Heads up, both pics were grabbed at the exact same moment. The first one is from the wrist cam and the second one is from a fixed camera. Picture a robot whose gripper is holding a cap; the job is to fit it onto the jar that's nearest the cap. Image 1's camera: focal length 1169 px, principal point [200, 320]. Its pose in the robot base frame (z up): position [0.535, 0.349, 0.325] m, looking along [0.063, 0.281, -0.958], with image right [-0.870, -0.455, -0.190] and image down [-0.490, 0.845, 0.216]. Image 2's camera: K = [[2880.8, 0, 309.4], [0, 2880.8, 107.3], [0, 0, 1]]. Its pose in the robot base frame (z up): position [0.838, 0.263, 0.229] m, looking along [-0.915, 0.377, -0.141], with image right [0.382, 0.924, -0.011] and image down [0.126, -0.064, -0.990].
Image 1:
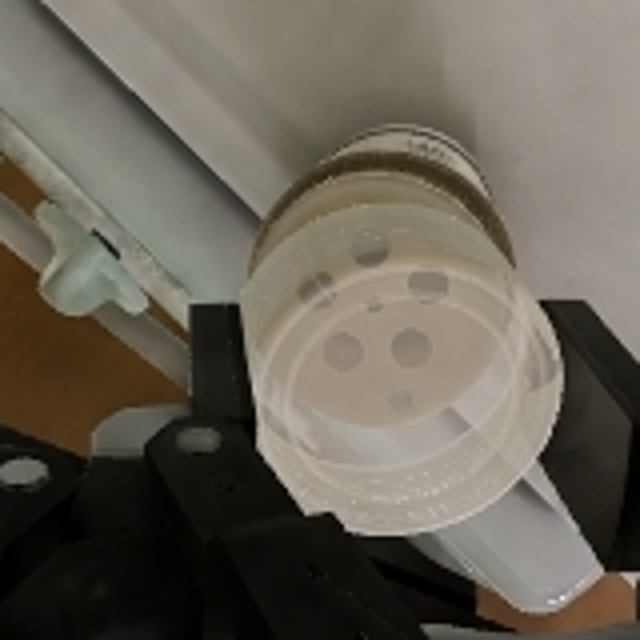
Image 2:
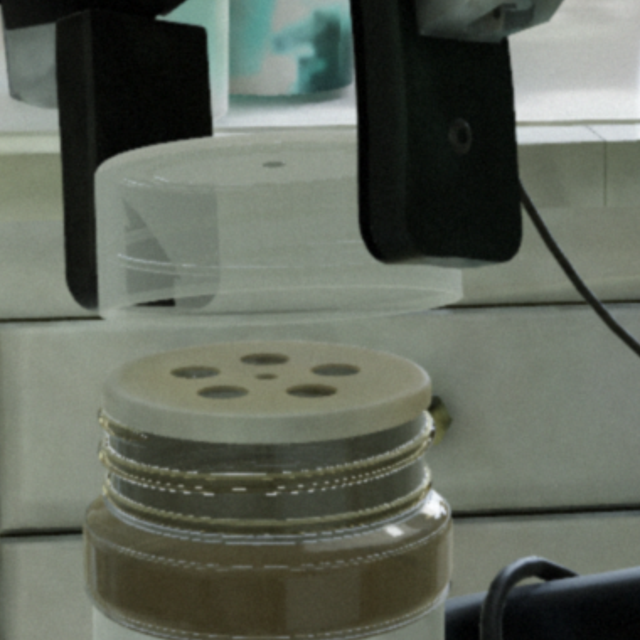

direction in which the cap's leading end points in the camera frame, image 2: [0.05, 0.98, -0.17]
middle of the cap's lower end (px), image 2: [281, 307]
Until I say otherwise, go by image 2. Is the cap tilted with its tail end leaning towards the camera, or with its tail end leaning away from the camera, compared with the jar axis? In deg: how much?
away, 18 degrees
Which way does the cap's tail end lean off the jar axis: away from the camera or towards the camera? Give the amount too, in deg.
away, 18 degrees
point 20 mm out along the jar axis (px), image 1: [366, 335]
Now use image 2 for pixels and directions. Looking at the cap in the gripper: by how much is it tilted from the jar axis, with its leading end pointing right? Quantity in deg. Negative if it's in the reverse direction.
2
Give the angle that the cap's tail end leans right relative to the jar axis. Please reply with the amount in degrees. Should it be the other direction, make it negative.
-2
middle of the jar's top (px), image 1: [373, 305]
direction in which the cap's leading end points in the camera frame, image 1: [-0.04, -0.42, 0.91]
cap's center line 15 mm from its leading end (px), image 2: [275, 184]
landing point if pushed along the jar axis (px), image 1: [380, 332]
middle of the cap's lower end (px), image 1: [378, 344]
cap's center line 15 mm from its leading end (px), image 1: [397, 392]
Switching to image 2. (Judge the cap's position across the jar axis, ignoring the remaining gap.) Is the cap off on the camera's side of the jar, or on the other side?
the other side
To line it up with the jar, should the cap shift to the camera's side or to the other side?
the camera's side
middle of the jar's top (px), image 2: [266, 375]
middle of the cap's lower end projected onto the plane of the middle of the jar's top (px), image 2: [281, 367]
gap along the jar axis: 7.4 mm
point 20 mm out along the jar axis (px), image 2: [263, 210]
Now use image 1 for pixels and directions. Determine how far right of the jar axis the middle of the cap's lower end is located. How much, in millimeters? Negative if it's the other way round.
1.1
